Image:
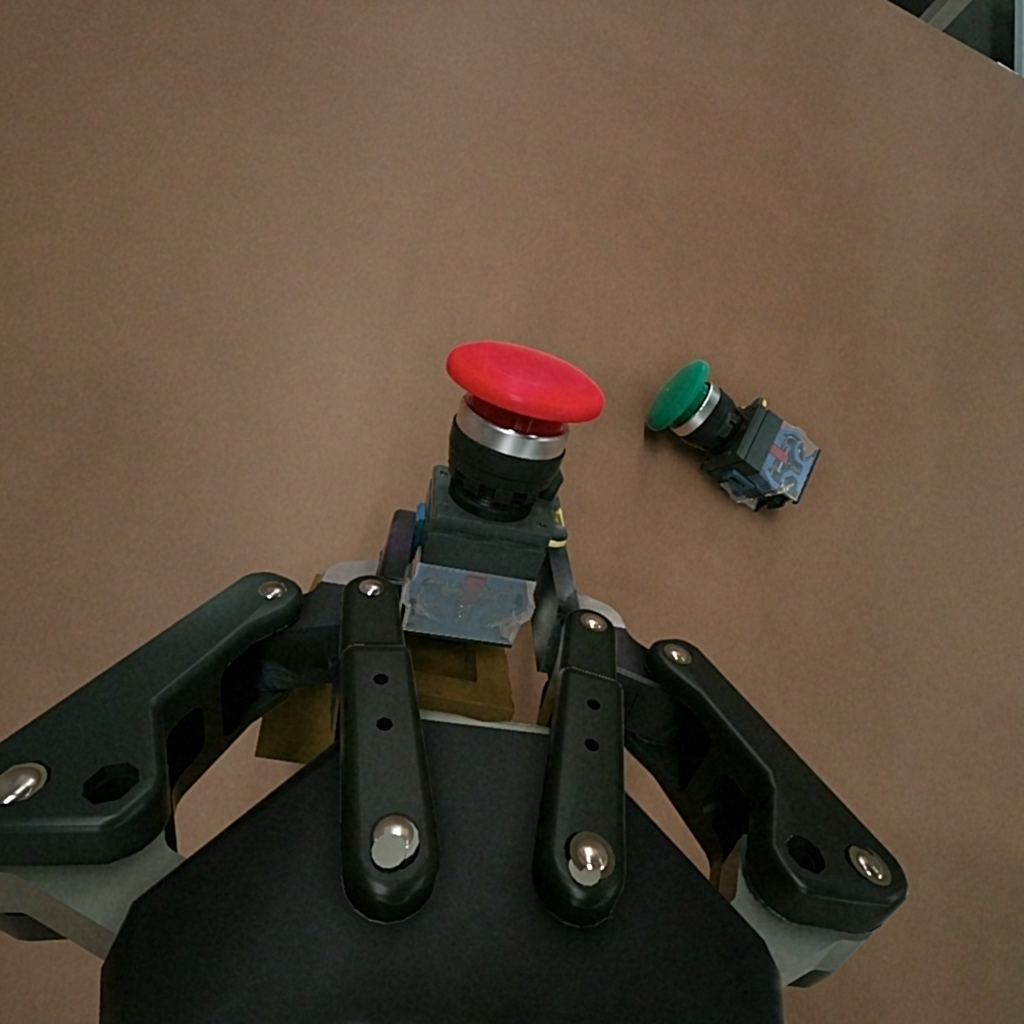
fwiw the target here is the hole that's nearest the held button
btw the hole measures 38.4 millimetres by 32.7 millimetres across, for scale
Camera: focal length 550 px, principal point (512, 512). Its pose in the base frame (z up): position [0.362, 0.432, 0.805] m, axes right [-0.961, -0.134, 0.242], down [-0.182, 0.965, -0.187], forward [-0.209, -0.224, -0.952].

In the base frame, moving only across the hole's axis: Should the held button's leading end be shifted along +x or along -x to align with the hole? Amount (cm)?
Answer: +x, 1.01 cm
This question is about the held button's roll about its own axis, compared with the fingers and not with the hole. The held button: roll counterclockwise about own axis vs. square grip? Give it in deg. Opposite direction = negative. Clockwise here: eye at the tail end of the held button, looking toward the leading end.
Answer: 4
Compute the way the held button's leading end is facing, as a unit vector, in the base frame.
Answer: [0.02, 0.73, -0.69]
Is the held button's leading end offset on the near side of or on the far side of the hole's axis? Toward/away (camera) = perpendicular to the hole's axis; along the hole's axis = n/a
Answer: Far side
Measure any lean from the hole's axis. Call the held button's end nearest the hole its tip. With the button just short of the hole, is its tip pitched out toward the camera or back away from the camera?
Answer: Back away from the camera
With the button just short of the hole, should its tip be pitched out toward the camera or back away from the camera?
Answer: Out toward the camera
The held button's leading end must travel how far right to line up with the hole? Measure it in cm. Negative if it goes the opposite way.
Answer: -0.96
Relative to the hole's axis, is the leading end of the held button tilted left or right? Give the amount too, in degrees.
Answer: Right, 1 degree
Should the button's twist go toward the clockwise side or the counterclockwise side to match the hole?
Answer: clockwise
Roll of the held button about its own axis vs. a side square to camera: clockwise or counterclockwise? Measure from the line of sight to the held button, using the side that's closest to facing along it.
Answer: Counterclockwise
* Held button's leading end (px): (455, 610)
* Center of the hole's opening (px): (414, 635)
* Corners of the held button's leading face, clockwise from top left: (406, 573), (501, 588), (509, 651), (399, 636)
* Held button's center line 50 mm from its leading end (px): (498, 470)
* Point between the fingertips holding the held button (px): (473, 546)
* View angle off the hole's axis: 56 degrees
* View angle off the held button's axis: 49 degrees
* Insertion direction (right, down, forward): [-0.30, 0.90, 0.33]
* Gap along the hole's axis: 0.99 cm
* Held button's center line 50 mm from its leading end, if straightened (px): (503, 459)
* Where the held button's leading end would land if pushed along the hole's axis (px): (447, 637)
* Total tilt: 10 degrees
